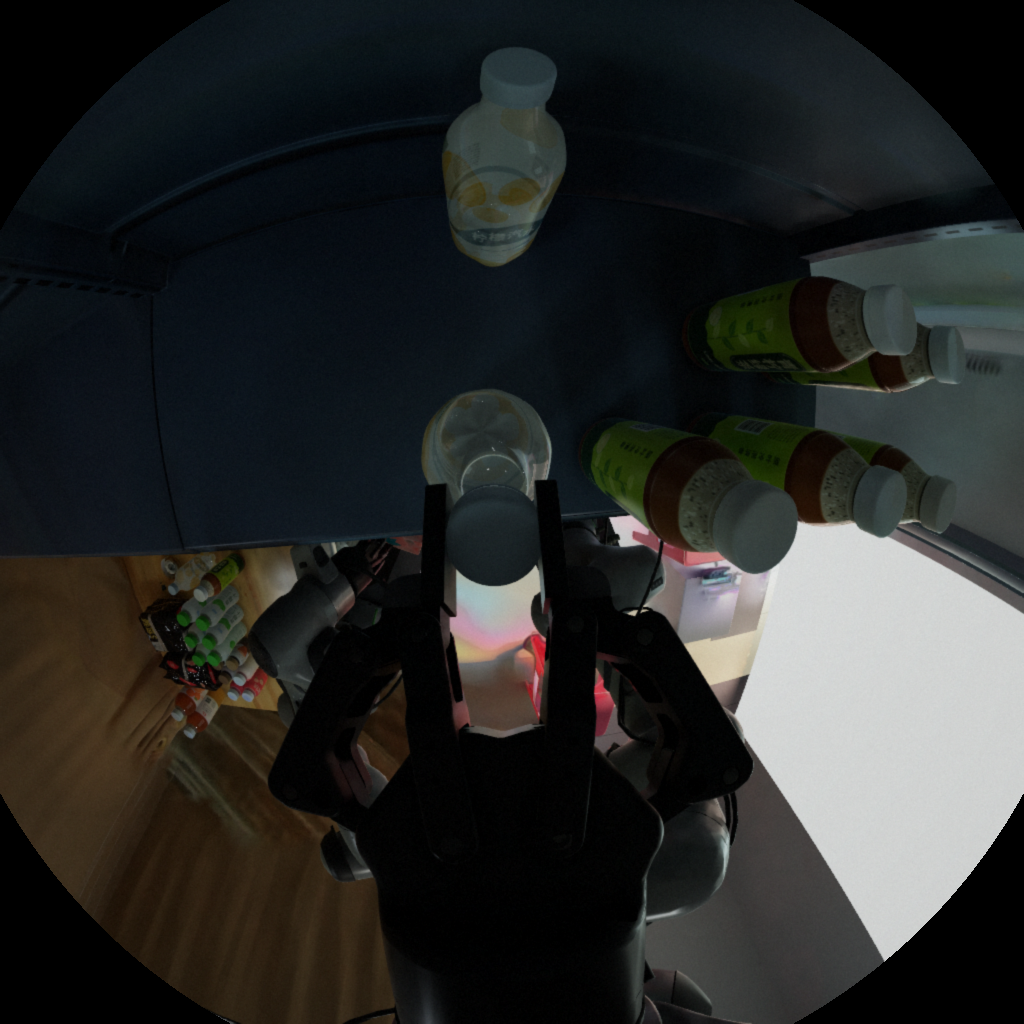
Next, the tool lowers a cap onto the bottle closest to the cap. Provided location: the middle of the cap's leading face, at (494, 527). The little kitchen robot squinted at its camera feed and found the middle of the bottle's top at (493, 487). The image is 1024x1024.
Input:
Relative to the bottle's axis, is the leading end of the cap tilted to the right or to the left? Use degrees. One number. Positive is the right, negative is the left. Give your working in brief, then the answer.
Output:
Leading end at (494, 527)
10 mm back along its center line: (494, 538)
If it were straight, that would be at (496, 538)
The difference has a component of 1.8 px to the left
At about 3.28 px/mm, that's 1.8 / 3.28 = 0.5 mm
Its back end leans asin(0.5 / 10) = 3° that way, so its leading end points to the right
Answer: 3
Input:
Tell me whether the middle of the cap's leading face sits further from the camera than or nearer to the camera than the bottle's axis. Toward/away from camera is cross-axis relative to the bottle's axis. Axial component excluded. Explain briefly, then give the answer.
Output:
Leading end at (494, 527), bottle at (493, 487)
Gap along the axis ≈ 9.7 mm
Pushed straight on, it lands at (493, 517)
Its miss has a component of 30.2 px further from the camera
Scale that way ≈ 2.76 px/mm
Offset = 30.2 / 2.76 = 10.9 mm
Answer: further
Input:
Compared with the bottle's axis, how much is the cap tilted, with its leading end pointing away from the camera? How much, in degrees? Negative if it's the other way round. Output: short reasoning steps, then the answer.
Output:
If it were straight, the cap would be seen about 20° from end-on
It's seen about 20° from end-on
Its back end leans 20 - 20 = 0°
Answer: 0
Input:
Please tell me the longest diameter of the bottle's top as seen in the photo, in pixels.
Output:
72
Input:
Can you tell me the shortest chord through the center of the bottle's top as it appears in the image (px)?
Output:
69
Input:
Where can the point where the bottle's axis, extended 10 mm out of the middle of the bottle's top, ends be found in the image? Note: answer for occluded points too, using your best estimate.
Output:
(494, 494)
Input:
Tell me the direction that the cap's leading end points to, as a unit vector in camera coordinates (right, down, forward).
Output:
[-0.03, -0.30, 0.95]
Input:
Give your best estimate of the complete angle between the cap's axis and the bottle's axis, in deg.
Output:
3
